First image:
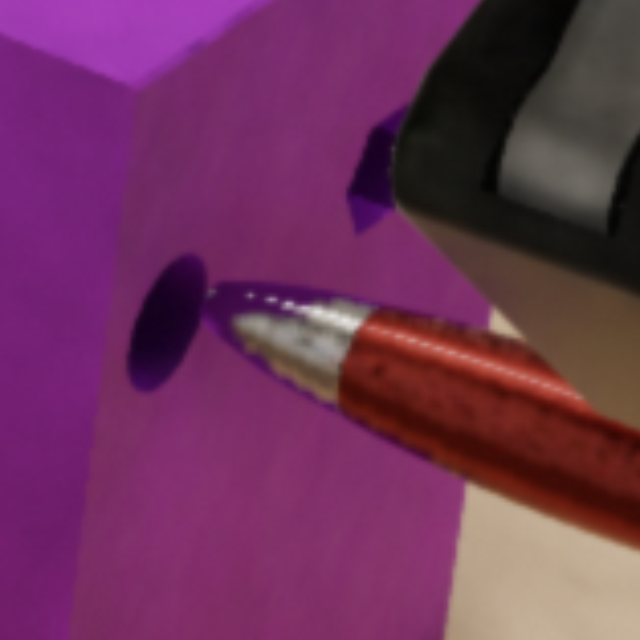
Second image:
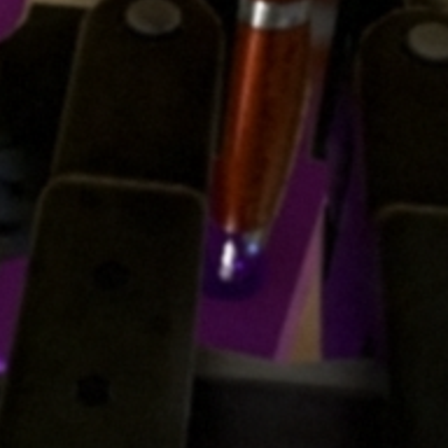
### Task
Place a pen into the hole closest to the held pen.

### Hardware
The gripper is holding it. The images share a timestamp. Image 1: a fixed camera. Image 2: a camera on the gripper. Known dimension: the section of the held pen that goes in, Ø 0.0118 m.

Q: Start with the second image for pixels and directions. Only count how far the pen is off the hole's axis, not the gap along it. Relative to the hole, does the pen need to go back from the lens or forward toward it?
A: Back from the lens, 5 mm.
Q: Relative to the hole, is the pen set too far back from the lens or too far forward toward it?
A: Too far forward toward the lens, 5 mm.
